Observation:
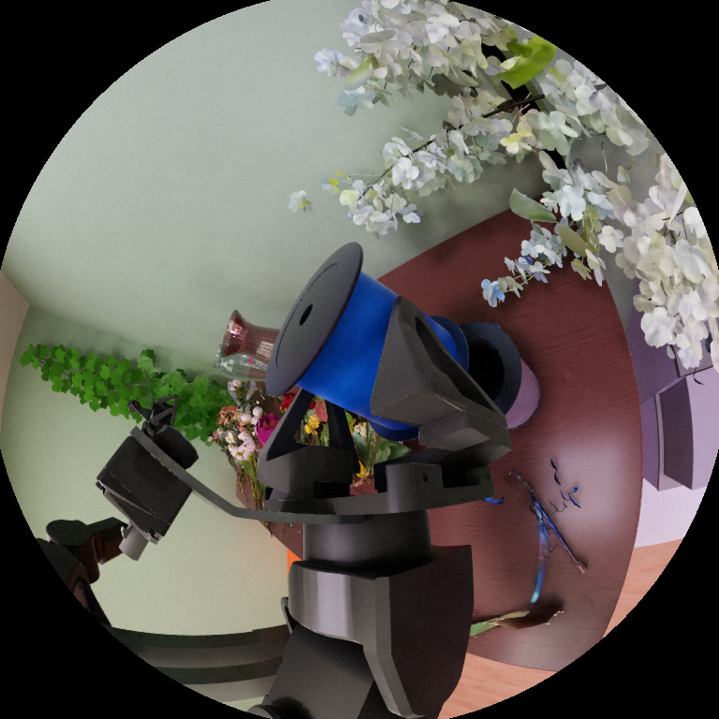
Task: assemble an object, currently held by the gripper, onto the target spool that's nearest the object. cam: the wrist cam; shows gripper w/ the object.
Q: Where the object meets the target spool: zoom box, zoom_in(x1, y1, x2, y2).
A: zoom_in(160, 180, 560, 580)
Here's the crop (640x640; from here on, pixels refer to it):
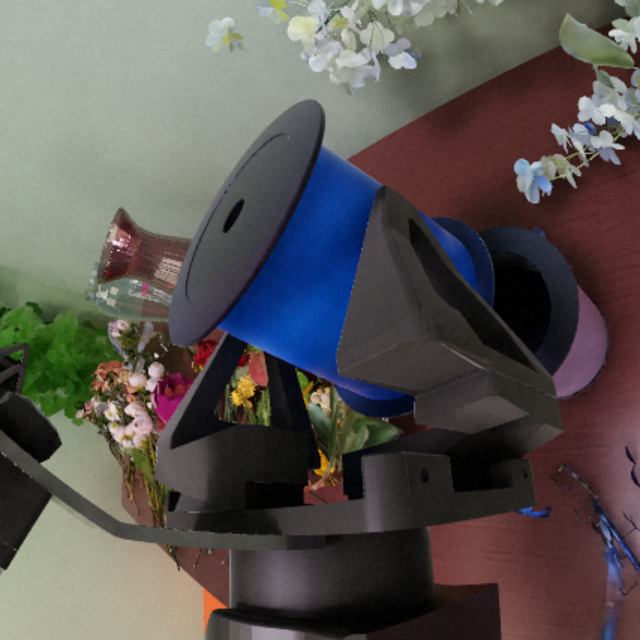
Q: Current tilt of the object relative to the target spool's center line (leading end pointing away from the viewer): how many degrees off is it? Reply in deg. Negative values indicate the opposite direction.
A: -7.8
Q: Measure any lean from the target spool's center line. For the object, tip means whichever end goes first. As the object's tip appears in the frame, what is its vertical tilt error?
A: Tip tilted down
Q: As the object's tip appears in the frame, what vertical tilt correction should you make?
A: Tip tilted up
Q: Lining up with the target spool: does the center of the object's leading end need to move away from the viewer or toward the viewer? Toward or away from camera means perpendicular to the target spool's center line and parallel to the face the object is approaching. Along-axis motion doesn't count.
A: Toward
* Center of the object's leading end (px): (401, 312)
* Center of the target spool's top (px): (491, 312)
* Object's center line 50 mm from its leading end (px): (314, 261)
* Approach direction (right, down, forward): [0.76, 0.25, 0.59]
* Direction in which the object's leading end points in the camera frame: [0.77, 0.42, 0.48]
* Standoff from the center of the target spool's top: 34.7 mm
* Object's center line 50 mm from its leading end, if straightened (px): (314, 283)
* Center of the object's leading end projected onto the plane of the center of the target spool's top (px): (443, 325)
